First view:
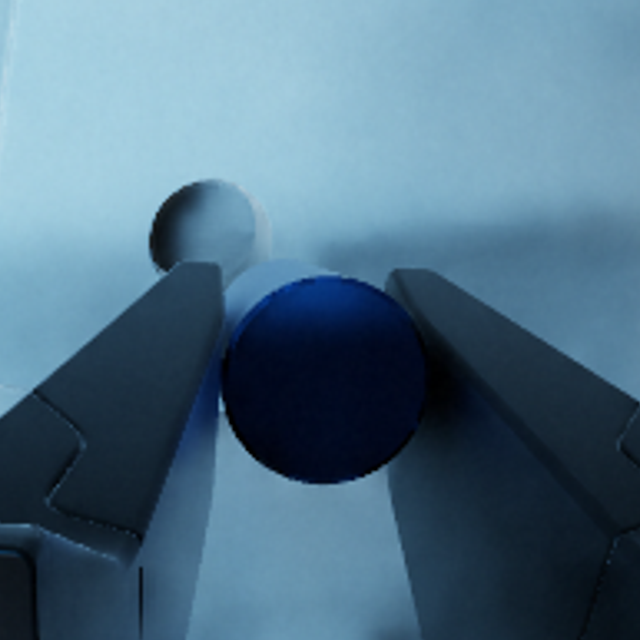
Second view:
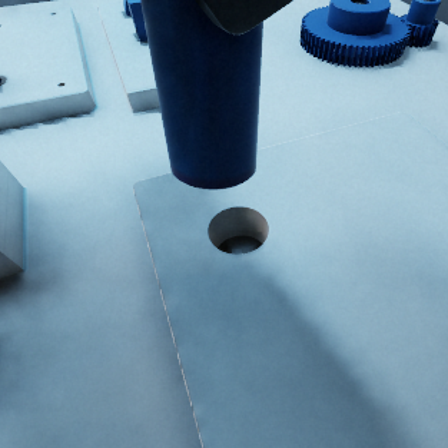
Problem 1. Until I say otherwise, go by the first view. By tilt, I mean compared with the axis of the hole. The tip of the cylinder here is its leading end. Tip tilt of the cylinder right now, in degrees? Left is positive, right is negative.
-6.8°
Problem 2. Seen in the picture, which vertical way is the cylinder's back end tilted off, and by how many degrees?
Up, 7.6°
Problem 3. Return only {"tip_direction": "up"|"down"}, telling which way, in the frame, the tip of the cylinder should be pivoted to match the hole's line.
{"tip_direction": "up"}
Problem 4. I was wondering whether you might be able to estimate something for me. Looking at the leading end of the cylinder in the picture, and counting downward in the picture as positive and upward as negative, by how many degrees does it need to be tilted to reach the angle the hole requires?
-7.6°
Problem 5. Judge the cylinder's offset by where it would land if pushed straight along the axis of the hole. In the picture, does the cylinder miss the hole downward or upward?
It misses downward in the picture.
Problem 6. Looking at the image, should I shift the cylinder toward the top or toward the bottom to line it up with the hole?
Shift it toward the top of the image.
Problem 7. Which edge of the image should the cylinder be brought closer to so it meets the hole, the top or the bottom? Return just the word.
top
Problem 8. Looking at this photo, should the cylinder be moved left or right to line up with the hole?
It should be moved left.
